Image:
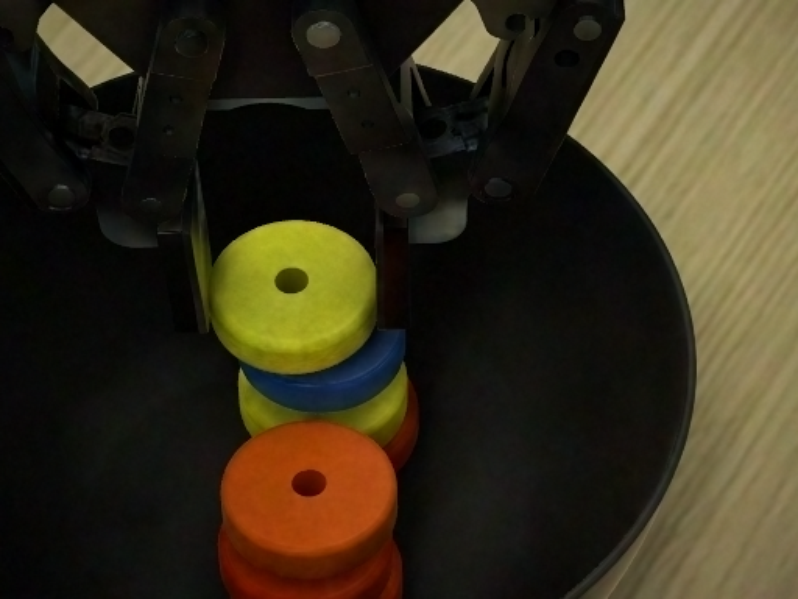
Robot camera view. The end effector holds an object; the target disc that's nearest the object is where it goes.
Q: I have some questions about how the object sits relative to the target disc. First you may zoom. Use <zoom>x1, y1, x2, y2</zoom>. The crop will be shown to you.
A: <zoom>150, 130, 490, 470</zoom>
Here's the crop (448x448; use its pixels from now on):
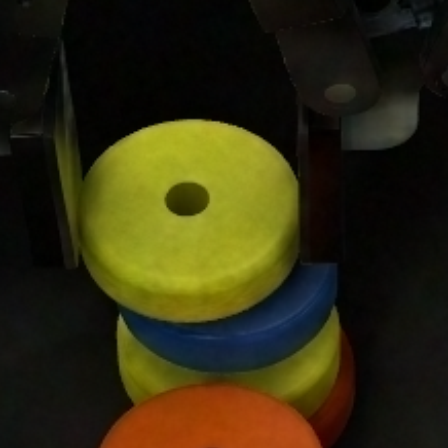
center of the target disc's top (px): (225, 251)
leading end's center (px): (191, 239)
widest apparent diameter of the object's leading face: 221 px
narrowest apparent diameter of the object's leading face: 171 px
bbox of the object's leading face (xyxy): [81, 154, 302, 327]
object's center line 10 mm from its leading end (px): (188, 201)
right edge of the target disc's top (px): (336, 247)
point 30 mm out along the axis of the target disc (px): (221, 133)
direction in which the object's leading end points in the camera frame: [0.03, 0.63, 0.78]
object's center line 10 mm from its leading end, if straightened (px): (190, 200)
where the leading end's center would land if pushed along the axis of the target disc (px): (192, 258)
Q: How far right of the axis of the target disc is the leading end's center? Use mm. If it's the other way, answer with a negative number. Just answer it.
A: -5.4
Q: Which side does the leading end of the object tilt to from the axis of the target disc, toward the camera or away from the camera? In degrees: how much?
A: away, 1°
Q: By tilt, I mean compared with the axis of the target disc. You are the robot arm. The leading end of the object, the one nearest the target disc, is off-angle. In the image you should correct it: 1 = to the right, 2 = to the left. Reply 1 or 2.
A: 2
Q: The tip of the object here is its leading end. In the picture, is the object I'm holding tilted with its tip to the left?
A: No
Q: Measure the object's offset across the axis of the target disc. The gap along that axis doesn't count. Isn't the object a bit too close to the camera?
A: Yes
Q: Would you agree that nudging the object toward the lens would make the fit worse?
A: Yes
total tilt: 2°
